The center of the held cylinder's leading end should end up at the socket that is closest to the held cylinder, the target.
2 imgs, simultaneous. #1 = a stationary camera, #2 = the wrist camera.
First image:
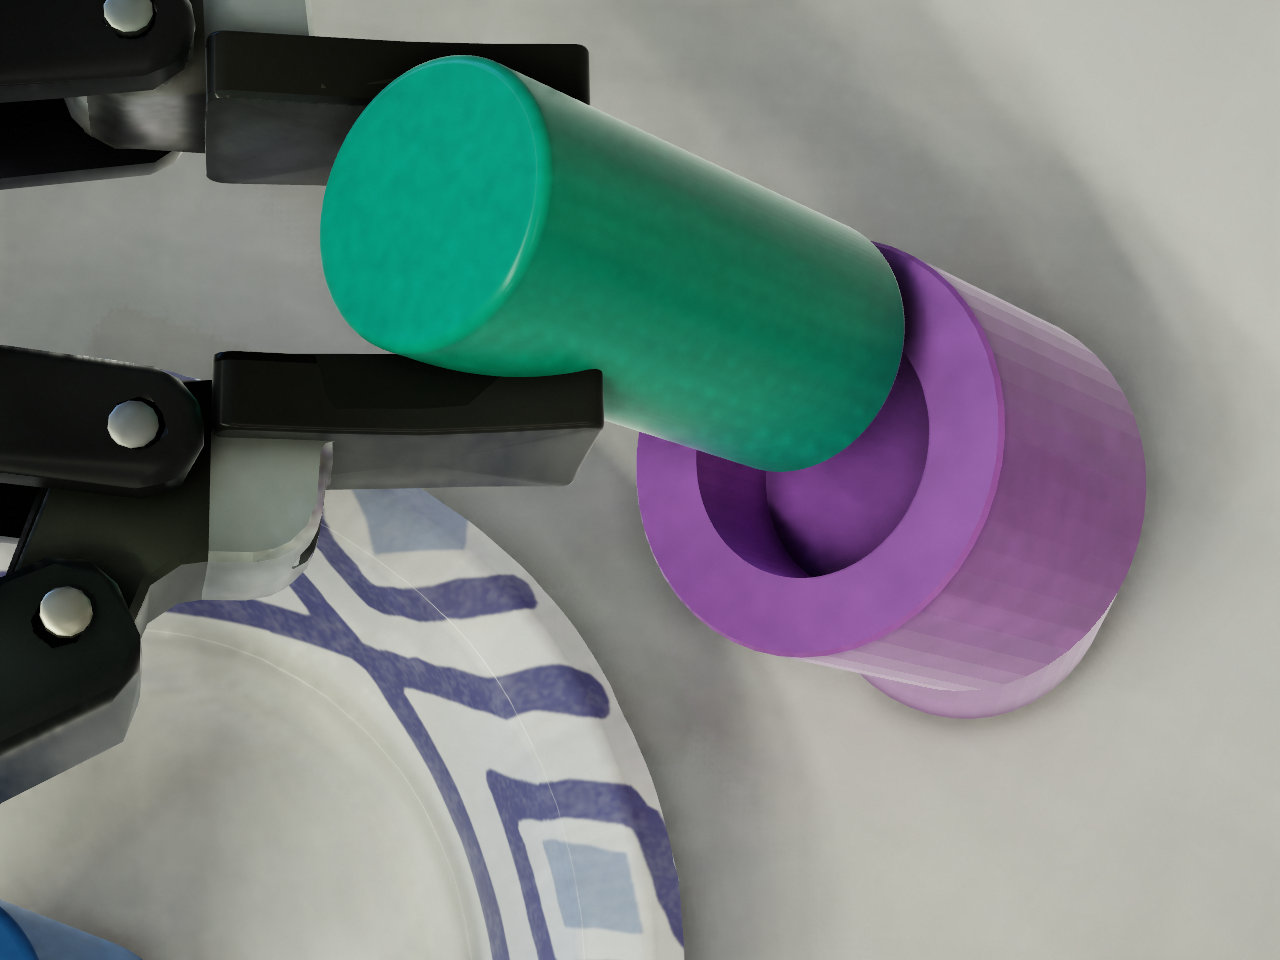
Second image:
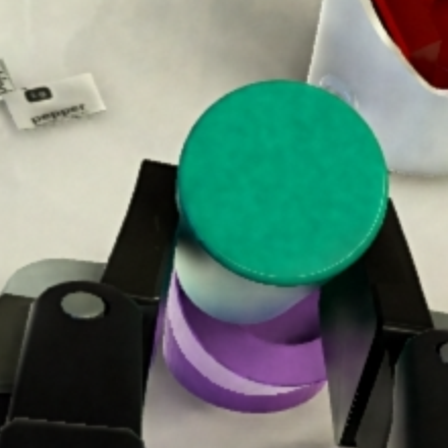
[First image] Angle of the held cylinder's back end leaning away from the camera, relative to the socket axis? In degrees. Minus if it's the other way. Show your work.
If it were straight, the held cylinder would be seen about 33° from end-on
It's seen about 37° from end-on
Its back end leans 37 - 33 = 4° further from the camera, so its leading end points nearer to the camera
Answer: 4
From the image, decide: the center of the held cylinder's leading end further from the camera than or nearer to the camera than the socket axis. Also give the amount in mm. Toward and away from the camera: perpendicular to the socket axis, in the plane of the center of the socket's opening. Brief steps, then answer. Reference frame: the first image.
The first image: leading end at [798, 346], socket at [809, 444]
The second image: leading end at [243, 256], socket at [287, 275]
Let g be the gap along the axis, d the offset away from the first image's camera, and s the offset downward in the first image
s ≈ -9.6 mm
In the first image it looks 4.6 mm out along the axis: 0.54 g + 0.84 d + 0.03 s = 4.6
In the second image it looks -3.2 mm out along the axis: 0.27 g - 0.96 d + 0.08 s = -3.2
Solving: g = 3.6 mm, d = 3.5 mm
Answer: 3.5 mm further
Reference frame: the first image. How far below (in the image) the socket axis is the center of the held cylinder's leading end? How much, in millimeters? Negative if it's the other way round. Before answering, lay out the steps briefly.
Leading end at [798, 346], socket at [809, 444]
Gap along the axis ≈ 3.6 mm
Pushed straight in, it lands at [815, 353]
Its miss has a component of 87.3 px toward the top of the picture
Scale that way ≈ 9.08 px/mm
Offset = 87.3 / 9.08 = 9.6 mm
Answer: -9.6
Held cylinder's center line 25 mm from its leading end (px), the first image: [660, 292]
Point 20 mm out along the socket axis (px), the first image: [711, 410]
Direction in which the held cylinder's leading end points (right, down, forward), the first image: [0.61, 0.18, 0.77]
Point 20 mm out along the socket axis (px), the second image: [307, 253]
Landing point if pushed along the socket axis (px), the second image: [241, 259]
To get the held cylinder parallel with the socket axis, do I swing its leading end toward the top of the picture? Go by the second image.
No
